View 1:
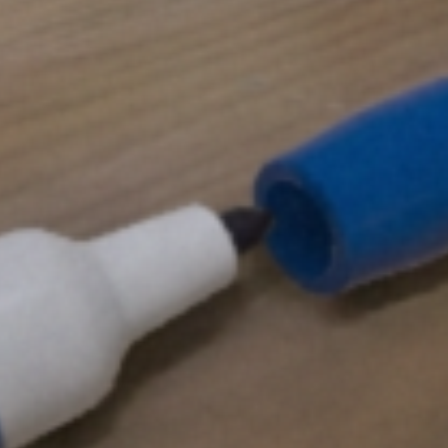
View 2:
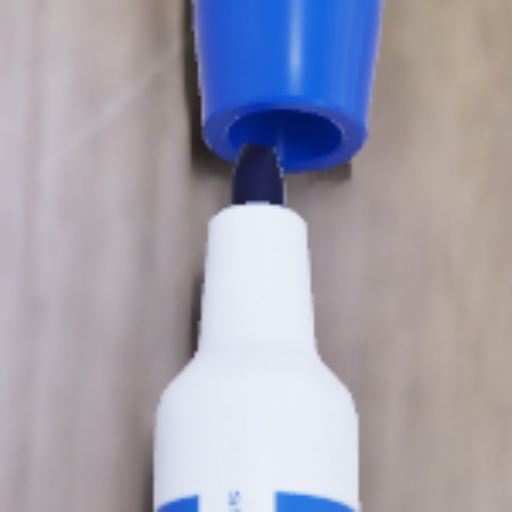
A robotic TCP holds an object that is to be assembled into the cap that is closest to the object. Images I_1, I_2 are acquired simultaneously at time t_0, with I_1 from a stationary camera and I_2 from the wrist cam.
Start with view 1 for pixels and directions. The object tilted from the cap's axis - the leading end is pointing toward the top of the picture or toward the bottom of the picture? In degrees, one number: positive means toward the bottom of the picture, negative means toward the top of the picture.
-1.3
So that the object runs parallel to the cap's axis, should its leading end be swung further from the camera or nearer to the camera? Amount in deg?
Nearer, 0.4°
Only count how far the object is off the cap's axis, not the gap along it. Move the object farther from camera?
No
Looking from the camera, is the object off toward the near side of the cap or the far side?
Far side
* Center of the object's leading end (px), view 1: (277, 214)
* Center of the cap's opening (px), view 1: (296, 229)
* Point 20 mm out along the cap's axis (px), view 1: (128, 304)
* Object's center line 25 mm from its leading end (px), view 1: (70, 311)
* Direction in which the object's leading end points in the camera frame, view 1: [0.87, -0.37, 0.32]
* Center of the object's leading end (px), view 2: (252, 136)
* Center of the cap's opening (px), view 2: (284, 138)
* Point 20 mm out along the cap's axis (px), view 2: (279, 344)
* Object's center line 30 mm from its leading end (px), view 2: (250, 450)
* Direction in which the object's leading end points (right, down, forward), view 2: [0.00, -0.98, 0.18]
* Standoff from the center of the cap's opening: 0.0 mm
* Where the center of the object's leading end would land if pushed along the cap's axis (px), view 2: (252, 136)
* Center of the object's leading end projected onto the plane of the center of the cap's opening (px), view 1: (277, 214)
